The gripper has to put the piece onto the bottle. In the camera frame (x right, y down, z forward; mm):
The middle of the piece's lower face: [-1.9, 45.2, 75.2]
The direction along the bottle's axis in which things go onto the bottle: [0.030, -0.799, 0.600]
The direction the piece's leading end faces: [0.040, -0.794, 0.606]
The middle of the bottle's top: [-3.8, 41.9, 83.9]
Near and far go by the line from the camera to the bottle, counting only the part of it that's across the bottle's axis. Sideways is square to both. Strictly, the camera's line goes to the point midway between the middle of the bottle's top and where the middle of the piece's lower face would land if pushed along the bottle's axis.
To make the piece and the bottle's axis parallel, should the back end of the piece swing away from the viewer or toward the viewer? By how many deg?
away, 0.5°
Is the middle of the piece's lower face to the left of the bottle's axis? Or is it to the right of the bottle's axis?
right
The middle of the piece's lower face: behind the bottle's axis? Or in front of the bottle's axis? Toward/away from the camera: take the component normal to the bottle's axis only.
in front
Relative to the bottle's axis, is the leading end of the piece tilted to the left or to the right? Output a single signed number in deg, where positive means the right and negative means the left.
0.6
